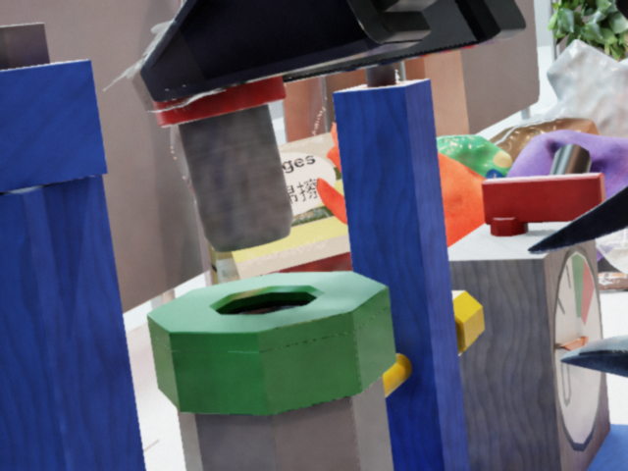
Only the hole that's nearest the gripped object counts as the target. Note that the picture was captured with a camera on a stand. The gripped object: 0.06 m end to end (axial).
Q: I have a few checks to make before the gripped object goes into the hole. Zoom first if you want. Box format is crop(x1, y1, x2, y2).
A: crop(130, 20, 480, 370)
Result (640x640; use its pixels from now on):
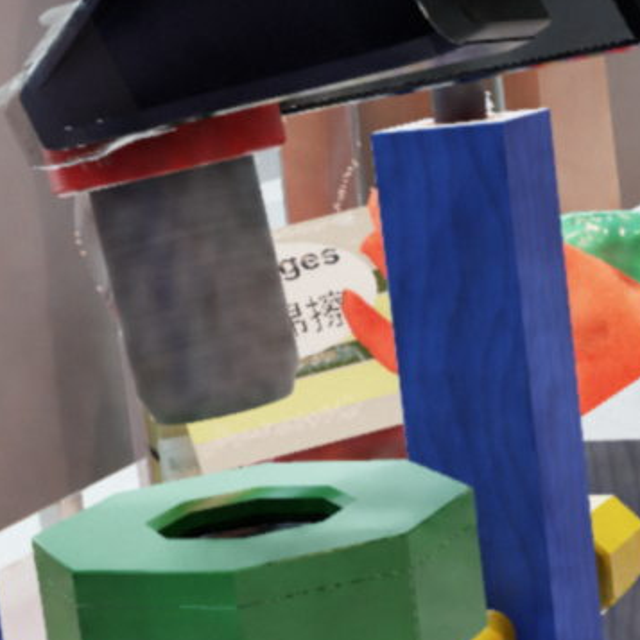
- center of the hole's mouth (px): [249, 513]
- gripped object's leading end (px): [225, 408]
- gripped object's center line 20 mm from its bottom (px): [195, 278]
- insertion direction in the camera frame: [0.12, 0.98, 0.17]
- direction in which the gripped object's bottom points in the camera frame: [0.22, 0.97, 0.11]
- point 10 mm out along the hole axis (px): [241, 448]
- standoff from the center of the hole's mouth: 16.1 mm
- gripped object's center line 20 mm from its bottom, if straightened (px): [208, 276]
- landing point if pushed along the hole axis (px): [239, 512]

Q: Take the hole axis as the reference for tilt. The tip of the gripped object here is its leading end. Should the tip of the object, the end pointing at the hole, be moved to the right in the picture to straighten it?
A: No

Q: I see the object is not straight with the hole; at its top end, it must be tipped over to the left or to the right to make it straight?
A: It must be tipped to the right.

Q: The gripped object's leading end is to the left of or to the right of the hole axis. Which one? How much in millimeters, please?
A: 1.5 mm left

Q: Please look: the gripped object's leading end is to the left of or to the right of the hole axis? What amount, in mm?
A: 1.5 mm left

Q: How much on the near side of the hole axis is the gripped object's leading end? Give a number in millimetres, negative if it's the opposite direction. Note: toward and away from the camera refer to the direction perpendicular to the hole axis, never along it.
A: -1.3

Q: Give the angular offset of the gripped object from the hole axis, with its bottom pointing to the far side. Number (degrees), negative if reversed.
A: -4

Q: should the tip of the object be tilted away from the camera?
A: yes
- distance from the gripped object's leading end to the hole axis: 2.0 mm
